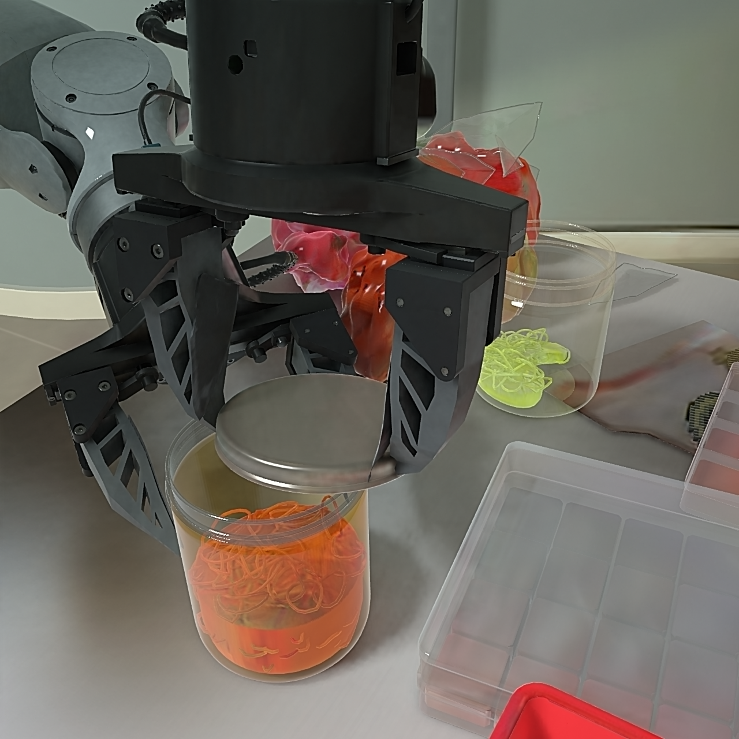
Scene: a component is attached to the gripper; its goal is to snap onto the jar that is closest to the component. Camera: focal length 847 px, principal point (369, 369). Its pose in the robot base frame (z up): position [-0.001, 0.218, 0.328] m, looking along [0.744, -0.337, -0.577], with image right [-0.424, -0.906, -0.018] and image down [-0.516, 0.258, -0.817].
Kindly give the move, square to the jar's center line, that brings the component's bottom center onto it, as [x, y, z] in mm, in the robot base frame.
[15.9, 19.0, 0.0]

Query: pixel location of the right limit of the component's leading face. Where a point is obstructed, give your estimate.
(426, 433)

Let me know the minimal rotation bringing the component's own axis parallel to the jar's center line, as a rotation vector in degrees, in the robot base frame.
[-7, -9, 0]

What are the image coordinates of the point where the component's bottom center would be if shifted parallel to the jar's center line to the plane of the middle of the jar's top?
(323, 460)

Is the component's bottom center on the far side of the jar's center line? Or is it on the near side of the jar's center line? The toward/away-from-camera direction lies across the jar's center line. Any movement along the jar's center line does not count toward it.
near side

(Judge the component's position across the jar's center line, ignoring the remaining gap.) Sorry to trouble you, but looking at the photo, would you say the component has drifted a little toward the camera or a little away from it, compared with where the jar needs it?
toward

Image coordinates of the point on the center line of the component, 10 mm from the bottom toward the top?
(322, 414)

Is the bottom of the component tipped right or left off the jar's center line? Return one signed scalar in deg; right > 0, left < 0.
-4

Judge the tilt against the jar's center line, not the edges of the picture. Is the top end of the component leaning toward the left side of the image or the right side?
Right side

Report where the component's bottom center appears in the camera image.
(322, 437)

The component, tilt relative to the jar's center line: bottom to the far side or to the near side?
near side

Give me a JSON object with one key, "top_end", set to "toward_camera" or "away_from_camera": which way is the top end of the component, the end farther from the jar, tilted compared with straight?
{"top_end": "away_from_camera"}

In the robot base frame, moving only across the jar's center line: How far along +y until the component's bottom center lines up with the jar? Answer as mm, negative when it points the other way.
19.0

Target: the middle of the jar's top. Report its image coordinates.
(265, 451)

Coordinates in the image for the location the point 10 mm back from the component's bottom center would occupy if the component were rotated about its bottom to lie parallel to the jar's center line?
(321, 417)

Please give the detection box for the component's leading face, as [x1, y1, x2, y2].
[214, 392, 428, 494]
